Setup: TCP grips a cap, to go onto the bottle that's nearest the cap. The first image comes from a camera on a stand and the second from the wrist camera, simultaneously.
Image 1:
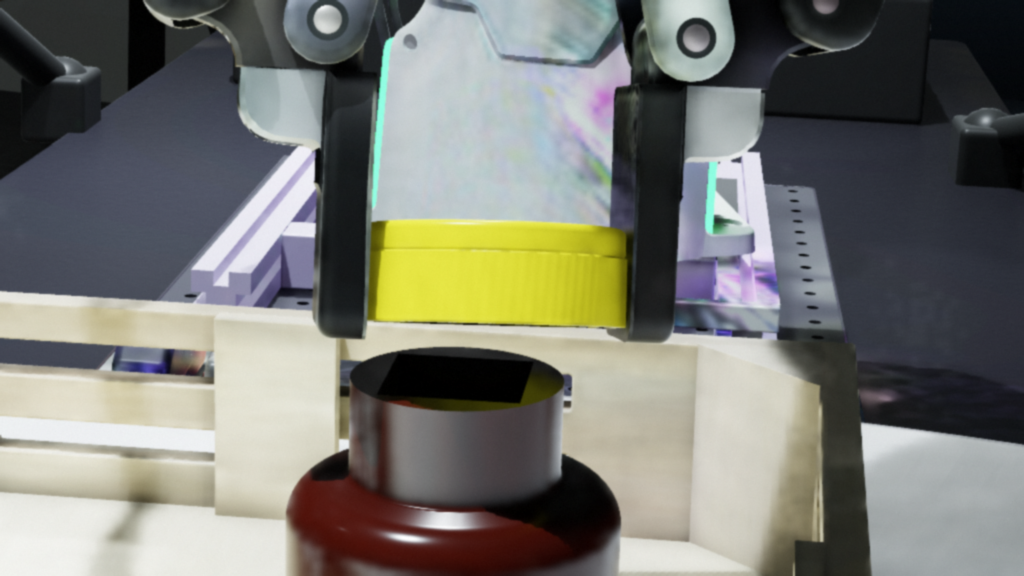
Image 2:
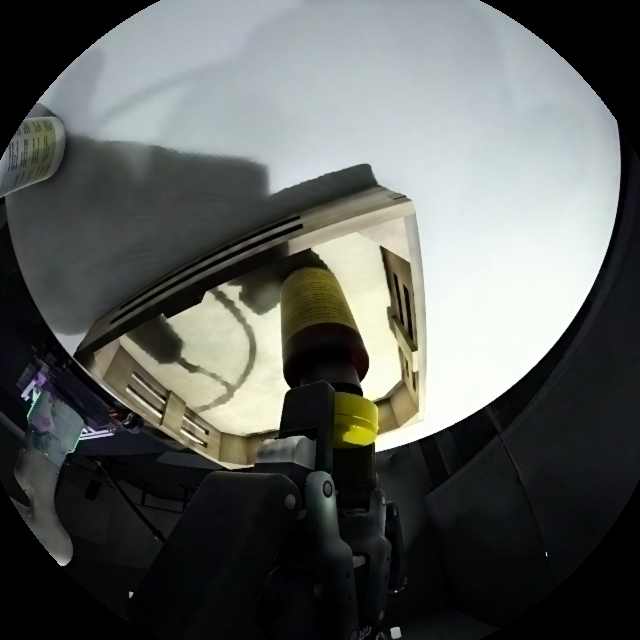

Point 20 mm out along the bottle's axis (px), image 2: (341, 434)

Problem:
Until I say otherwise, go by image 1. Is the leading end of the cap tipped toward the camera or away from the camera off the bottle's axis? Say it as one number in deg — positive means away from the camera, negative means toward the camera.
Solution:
-17
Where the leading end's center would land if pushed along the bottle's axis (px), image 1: (490, 382)

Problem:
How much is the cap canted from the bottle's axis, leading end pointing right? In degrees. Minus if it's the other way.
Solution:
0
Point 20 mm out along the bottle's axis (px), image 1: (460, 247)
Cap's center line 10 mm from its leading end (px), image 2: (334, 429)
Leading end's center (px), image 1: (491, 324)
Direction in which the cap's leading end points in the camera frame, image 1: [-0.03, 1.00, -0.02]
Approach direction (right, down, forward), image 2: [-0.14, -0.61, 0.78]
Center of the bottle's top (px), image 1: (457, 377)

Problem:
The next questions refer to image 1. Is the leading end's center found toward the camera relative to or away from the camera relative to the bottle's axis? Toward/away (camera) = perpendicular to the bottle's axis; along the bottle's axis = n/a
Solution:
Toward

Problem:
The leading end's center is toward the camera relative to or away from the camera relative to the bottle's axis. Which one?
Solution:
Toward
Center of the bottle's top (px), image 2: (333, 400)
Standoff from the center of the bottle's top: 9.0 mm
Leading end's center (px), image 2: (336, 410)
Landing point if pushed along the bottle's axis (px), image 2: (333, 395)

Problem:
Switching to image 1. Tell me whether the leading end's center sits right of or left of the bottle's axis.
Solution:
Right

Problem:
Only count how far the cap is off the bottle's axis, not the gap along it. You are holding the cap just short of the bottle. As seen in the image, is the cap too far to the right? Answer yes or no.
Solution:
Yes
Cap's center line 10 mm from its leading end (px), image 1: (493, 256)

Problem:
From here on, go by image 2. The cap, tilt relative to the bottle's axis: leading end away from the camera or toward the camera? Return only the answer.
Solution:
Toward

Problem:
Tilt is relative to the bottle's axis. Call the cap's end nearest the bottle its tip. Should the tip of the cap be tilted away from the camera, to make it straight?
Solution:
Yes

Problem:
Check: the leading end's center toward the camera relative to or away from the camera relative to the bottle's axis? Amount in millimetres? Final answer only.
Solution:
Toward, 5.3 mm

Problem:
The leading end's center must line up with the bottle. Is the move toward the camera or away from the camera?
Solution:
Away
